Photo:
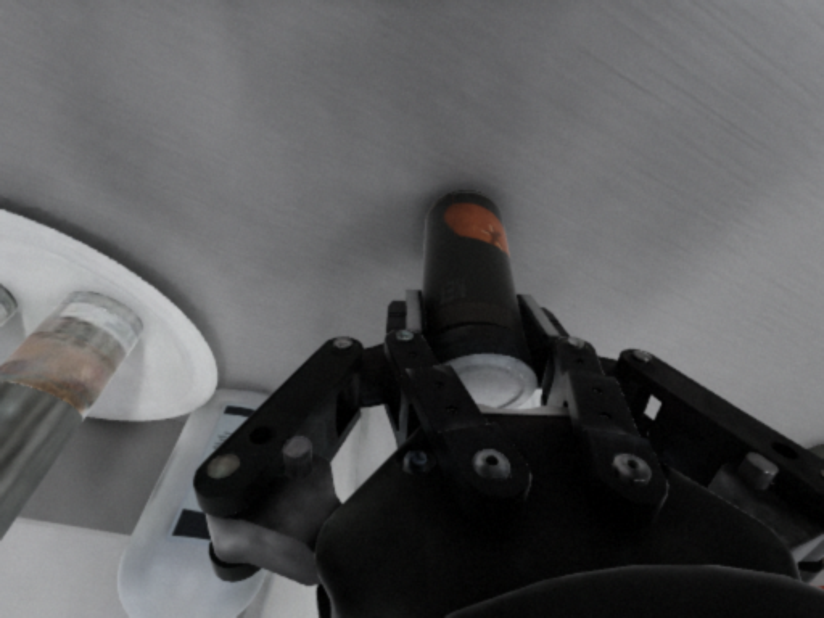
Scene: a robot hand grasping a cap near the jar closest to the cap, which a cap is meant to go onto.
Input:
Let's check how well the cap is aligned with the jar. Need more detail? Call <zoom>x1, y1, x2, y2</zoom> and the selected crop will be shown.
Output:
<zoom>420, 260, 600, 440</zoom>
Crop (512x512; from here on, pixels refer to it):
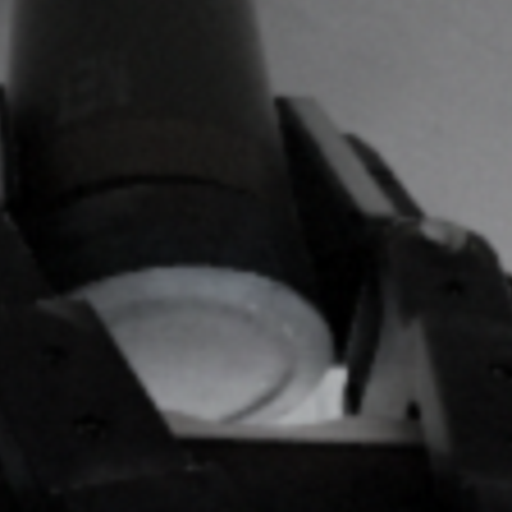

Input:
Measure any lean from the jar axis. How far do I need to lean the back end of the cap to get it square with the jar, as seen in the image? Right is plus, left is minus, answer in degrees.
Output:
-4°

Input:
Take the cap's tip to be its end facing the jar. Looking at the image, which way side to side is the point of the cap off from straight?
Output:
Left

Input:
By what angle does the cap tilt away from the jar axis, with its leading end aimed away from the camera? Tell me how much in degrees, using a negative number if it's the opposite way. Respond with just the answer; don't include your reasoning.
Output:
-1

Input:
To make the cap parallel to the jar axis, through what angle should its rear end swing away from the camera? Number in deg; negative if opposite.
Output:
-1
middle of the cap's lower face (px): (151, 286)
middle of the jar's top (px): (146, 277)
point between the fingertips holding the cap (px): (123, 144)
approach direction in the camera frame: [0.05, -0.72, 0.69]
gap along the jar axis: 2 mm
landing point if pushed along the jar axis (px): (150, 275)
